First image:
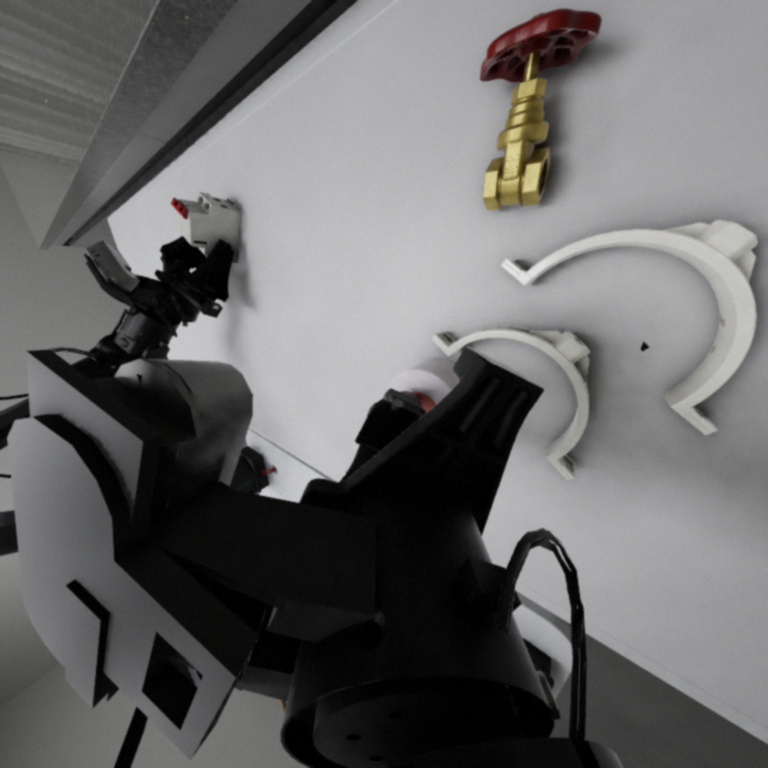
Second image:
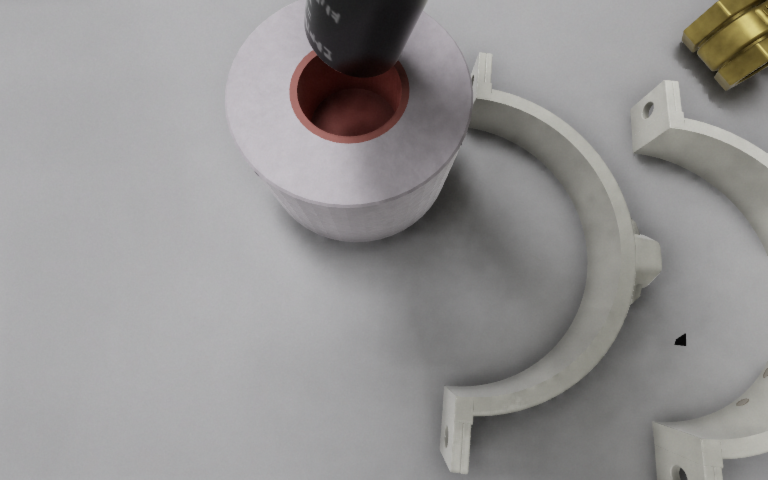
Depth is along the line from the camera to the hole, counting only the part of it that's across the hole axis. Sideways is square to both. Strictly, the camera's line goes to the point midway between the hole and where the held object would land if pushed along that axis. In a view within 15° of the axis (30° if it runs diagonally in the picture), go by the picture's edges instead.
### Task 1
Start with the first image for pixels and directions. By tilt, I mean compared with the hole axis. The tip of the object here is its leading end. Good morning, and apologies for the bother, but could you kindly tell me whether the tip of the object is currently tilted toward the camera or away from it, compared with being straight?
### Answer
Away

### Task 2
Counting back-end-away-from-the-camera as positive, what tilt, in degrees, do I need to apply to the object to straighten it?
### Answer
16 degrees

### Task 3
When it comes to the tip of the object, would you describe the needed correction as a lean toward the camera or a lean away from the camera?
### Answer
Toward

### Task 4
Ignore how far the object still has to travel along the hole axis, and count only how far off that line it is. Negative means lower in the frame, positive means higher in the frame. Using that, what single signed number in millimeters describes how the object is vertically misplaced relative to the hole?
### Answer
+9.7 mm

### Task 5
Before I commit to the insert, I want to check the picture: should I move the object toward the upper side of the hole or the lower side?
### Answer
Move it toward the lower side in the picture.
